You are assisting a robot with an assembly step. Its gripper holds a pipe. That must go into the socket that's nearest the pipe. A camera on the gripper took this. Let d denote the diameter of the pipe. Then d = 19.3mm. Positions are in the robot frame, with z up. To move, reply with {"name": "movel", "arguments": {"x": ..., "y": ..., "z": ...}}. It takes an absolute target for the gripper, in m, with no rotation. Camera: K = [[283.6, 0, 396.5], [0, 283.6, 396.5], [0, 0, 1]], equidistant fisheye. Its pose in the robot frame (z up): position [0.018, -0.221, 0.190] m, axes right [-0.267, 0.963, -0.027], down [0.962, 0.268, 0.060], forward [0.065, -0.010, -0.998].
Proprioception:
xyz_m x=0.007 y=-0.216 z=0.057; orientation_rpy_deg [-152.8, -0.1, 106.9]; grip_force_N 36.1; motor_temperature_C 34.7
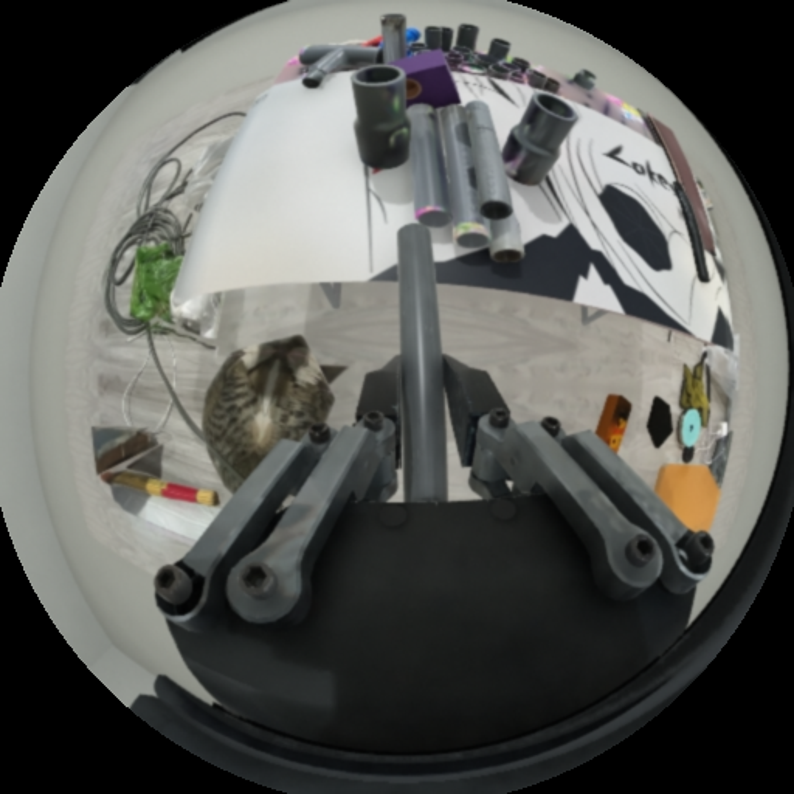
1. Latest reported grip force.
36.1 N
